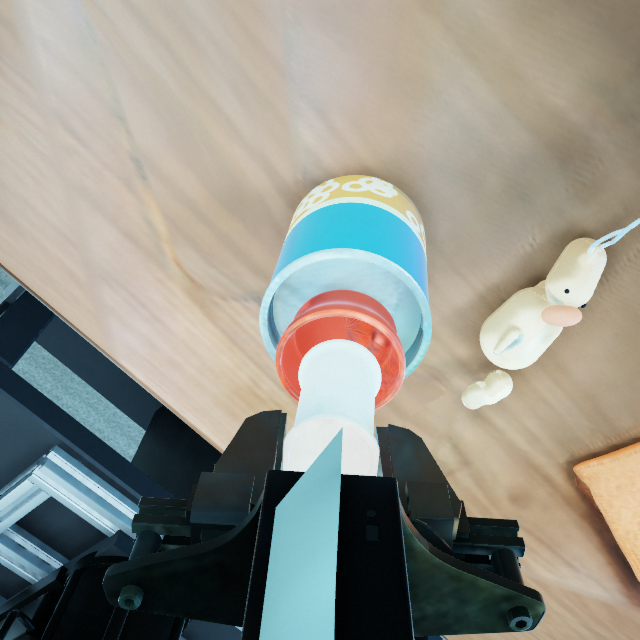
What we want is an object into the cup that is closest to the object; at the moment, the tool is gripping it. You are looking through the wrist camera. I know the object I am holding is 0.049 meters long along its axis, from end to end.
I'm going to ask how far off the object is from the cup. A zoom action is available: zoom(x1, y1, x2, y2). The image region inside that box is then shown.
zoom(210, 280, 470, 540)
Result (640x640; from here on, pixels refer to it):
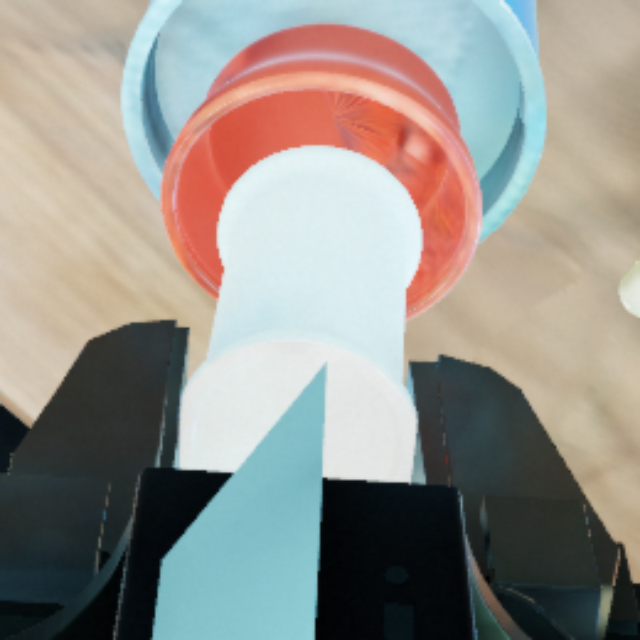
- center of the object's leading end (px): (319, 234)
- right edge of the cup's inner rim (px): (465, 235)
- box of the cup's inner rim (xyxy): [174, 90, 466, 328]
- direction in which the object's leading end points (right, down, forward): [0.08, -0.43, 0.90]
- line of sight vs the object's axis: 30°
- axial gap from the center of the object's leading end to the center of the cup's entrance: 4.9 mm
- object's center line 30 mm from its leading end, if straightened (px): (301, 373)
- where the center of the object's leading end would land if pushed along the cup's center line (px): (322, 214)
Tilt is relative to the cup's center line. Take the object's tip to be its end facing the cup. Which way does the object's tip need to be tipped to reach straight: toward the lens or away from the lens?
Toward the lens, by 7°.
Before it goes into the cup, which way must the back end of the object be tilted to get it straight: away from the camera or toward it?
The back end must be tilted 7° away from the camera.
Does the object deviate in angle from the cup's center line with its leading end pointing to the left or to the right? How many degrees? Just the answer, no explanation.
left, 1°
